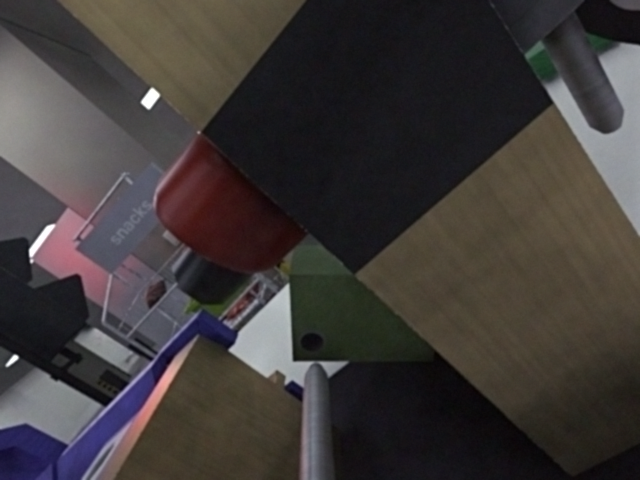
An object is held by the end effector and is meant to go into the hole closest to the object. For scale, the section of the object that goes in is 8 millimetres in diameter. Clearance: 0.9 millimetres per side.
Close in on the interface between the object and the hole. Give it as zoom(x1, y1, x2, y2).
zoom(210, 260, 410, 460)
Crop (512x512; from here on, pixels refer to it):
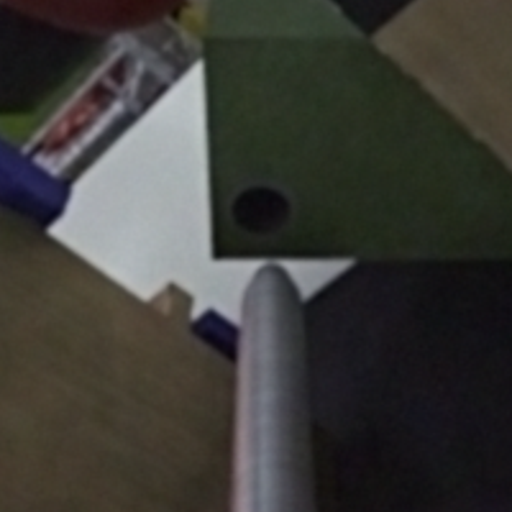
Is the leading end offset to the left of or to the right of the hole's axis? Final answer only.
right
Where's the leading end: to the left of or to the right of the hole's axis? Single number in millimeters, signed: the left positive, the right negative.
-1.8
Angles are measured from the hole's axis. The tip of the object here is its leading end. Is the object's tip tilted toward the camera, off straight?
No.
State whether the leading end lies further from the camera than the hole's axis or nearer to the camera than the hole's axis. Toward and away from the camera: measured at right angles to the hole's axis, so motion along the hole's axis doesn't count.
nearer
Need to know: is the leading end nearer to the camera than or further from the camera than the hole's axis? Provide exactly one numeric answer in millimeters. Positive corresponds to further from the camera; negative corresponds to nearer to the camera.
-6.0
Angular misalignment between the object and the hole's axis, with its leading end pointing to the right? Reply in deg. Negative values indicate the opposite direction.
-0.6
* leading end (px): (271, 276)
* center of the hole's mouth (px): (260, 210)
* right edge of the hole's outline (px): (290, 211)
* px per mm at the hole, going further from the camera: 4.9
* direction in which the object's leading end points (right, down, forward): [-0.02, -0.21, 0.98]
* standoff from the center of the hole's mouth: 20.2 mm
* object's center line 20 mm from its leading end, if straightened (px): (270, 415)
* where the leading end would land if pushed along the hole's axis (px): (272, 181)
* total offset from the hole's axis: 6.3 mm
